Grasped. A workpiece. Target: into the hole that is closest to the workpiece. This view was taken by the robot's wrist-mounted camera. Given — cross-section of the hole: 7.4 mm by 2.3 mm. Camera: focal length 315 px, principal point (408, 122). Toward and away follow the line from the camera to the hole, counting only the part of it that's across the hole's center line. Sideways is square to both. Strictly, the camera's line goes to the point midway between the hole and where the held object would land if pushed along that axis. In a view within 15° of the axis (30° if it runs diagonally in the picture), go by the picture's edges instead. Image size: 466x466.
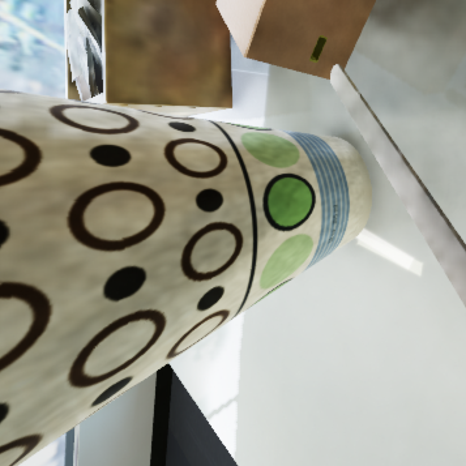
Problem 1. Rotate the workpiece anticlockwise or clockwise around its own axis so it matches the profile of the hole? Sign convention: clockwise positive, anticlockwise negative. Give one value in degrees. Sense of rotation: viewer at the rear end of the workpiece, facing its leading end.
5

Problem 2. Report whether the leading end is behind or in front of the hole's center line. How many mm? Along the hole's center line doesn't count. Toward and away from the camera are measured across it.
4.8 mm behind

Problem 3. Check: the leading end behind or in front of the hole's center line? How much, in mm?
4.8 mm behind

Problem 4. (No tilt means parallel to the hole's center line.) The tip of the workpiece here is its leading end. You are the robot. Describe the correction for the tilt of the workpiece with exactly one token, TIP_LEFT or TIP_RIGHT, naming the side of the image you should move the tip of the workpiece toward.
TIP_LEFT

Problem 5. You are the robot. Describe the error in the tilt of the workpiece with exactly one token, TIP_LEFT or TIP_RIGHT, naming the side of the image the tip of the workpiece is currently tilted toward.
TIP_RIGHT

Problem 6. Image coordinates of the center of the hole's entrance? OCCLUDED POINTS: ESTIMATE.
(318, 49)

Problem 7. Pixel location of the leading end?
(333, 70)

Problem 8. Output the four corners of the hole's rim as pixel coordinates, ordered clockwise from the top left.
(319, 36), (326, 39), (317, 61), (310, 59)

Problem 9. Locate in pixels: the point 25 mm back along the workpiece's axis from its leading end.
(364, 118)

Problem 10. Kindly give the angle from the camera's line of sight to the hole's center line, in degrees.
30

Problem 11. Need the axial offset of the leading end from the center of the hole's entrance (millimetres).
6.3

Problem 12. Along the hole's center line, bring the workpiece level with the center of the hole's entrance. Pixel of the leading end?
(325, 61)

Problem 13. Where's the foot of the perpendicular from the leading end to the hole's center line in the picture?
(326, 57)
